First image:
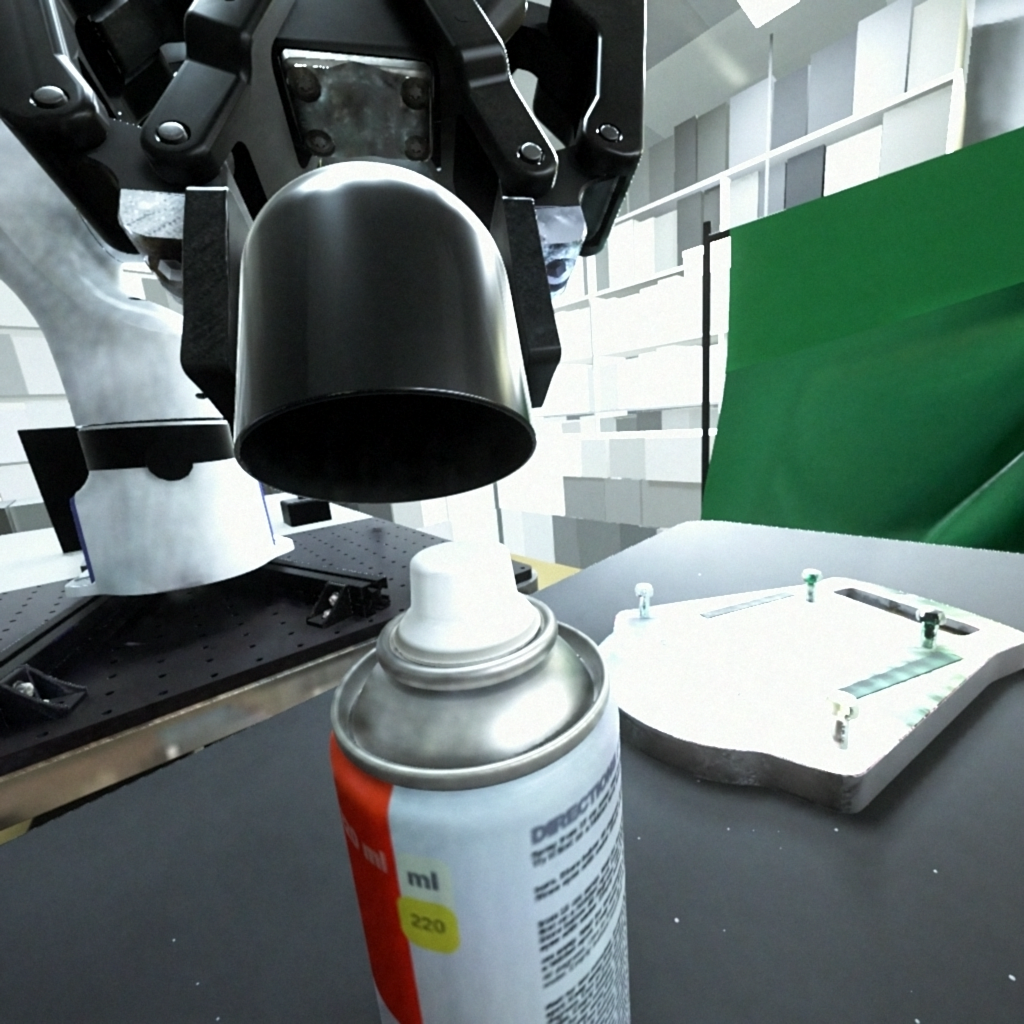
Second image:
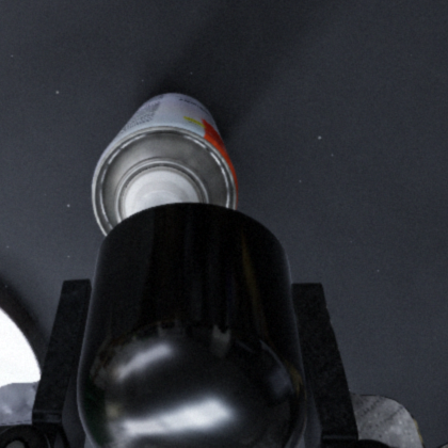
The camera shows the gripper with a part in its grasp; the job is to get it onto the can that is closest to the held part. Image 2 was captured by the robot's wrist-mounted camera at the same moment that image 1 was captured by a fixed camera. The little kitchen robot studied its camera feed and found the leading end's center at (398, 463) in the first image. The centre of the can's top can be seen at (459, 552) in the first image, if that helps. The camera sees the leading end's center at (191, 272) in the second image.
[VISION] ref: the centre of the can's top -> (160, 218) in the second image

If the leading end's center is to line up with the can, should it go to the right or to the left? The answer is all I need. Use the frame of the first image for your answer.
Right

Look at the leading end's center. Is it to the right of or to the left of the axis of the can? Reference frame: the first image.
Left

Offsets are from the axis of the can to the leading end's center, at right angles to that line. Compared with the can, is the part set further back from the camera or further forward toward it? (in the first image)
Further back

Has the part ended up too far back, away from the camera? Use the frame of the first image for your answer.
Yes

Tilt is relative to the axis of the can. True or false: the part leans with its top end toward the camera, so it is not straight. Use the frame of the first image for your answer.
False
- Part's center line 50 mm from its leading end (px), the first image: (381, 247)
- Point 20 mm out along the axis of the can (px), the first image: (446, 437)
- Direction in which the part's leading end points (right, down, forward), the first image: [0.13, 0.96, -0.24]
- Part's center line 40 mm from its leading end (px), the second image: (189, 415)
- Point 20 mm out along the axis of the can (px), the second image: (157, 241)
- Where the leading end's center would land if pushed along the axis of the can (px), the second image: (190, 252)
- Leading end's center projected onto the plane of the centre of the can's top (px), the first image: (409, 543)
